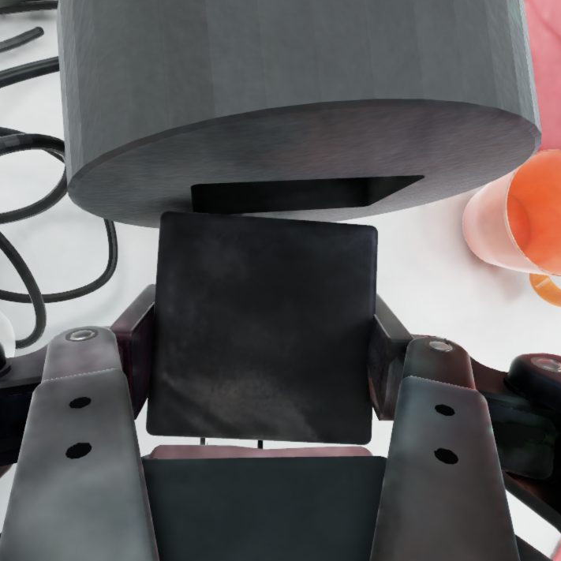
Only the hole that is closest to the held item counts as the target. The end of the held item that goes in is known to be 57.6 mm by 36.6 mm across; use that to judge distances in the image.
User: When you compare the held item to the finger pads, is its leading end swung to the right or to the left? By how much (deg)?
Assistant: 2 degrees right
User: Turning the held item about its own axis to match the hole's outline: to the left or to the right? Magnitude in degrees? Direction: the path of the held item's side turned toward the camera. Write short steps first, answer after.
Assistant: Across its leading end, its midline runs from (174, 219) to (362, 234)
Matched to the hole, that would run from (172, 217) to (358, 235)
So it's rolled about 8° to the left
Final answer: 8 degrees right
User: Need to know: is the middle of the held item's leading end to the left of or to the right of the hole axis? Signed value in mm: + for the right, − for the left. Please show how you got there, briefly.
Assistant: Leading end at (269, 226), hole at (298, 197)
Gap along the axis ≈ 6.5 mm
Pushed straight in, it lands at (267, 205)
Its miss has a component of 31.1 px to the left
Scale that way ≈ 3.42 px/mm
Offset = 31.1 / 3.42 = 9.1 mm
Final answer: -9.1
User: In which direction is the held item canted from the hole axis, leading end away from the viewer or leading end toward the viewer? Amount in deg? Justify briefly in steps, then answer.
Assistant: If it were straight, the held item would be seen about 82° from end-on
It's seen about 81° from end-on
Its tail end leans 82 - 81 = 1° toward the viewer, so its leading end points away from the viewer
Final answer: 1 degree away
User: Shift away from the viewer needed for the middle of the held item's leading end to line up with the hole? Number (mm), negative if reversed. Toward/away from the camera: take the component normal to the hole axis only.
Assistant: -6.5
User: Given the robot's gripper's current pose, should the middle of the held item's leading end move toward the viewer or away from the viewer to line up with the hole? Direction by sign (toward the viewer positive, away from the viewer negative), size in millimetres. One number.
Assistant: 6.5
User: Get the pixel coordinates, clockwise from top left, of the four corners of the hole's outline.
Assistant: (190, 184), (430, 174), (367, 206), (192, 216)
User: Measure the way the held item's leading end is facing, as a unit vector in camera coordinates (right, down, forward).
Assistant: [0.07, -1.00, 0.07]
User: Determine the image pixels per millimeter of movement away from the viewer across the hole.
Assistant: 0.8
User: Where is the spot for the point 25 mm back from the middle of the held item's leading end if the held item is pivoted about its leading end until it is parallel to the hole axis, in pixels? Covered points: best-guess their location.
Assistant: (277, 310)
